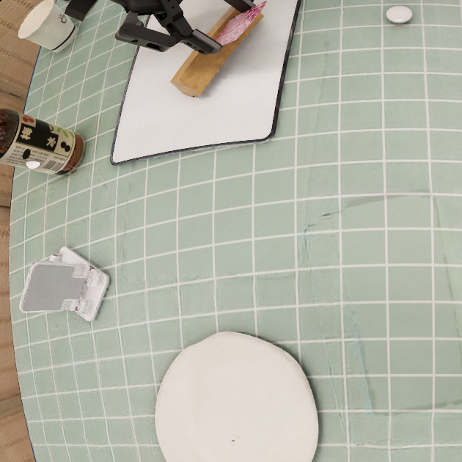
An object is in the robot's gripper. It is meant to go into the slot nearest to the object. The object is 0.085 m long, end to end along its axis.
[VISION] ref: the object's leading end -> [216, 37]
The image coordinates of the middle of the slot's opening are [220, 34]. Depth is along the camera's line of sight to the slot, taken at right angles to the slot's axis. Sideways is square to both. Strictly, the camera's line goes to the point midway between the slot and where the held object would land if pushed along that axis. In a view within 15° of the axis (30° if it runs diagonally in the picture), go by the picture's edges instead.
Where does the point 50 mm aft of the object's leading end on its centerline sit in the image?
[236, 27]
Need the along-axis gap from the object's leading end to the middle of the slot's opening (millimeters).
3 mm
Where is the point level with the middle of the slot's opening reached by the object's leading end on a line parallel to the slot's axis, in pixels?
[215, 37]
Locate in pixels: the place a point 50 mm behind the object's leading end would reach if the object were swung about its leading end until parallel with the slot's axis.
[239, 31]
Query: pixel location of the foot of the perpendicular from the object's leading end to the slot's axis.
[221, 34]
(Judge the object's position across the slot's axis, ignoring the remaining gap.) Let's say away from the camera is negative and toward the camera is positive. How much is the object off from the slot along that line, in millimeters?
+6 mm
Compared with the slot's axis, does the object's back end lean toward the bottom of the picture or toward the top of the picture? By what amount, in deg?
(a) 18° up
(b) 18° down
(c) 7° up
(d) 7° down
c
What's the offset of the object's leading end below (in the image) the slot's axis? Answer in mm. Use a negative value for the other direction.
2
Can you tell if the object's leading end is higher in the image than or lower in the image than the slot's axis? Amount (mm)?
lower, 2 mm
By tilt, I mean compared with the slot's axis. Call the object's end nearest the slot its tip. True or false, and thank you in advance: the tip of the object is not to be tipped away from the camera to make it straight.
True
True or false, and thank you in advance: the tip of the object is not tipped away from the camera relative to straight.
False
